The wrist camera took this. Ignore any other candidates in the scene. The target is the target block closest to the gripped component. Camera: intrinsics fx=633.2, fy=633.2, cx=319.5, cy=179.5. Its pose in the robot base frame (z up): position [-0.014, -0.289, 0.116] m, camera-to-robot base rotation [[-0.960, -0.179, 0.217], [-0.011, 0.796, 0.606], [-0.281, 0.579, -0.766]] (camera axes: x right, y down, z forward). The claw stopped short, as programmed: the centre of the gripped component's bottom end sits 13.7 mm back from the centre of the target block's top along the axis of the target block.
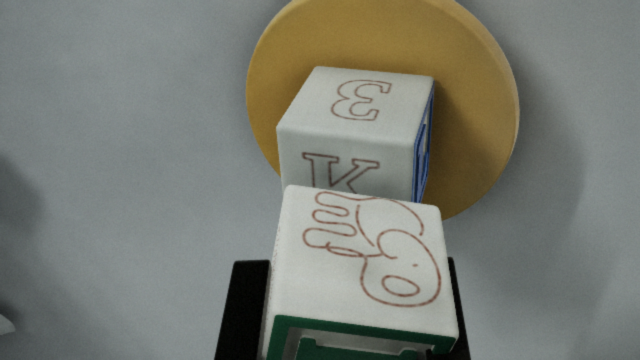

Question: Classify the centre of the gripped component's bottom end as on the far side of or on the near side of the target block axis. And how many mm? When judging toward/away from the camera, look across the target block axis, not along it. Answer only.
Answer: 1.4 mm to the far side
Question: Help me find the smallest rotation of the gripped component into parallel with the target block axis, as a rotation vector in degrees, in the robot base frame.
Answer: [4, 14, 0]
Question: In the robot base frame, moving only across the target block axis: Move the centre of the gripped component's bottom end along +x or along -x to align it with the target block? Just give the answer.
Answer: +x
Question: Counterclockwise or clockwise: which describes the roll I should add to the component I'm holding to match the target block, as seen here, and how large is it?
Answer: Counterclockwise, 13.0°.
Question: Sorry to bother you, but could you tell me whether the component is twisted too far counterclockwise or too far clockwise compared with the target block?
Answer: Clockwise
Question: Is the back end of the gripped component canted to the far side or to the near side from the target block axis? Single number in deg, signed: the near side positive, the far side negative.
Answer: -0.7
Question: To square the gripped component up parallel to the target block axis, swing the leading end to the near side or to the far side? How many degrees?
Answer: 0.7° to the far side
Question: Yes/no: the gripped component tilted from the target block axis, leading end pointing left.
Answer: Yes
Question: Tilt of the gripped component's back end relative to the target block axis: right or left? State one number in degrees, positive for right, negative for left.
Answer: 15.1
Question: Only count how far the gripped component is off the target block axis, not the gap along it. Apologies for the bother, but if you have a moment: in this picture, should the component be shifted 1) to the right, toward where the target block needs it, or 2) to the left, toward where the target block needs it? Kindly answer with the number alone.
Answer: 2
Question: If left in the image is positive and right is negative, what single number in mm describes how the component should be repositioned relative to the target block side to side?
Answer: +5.2 mm
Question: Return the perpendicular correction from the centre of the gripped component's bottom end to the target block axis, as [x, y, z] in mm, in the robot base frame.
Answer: [4.7, -2.6, 0.0]
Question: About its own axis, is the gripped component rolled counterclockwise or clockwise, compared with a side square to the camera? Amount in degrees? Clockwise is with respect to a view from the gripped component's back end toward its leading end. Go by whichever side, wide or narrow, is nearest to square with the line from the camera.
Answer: 11.5° clockwise
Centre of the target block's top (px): (343, 191)
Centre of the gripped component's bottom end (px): (348, 244)
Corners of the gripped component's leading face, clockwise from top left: (286, 180), (441, 203), (401, 298), (267, 280)
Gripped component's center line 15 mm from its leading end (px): (348, 303)
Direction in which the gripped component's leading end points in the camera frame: [0.03, -0.66, 0.75]
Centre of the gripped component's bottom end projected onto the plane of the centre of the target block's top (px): (363, 204)
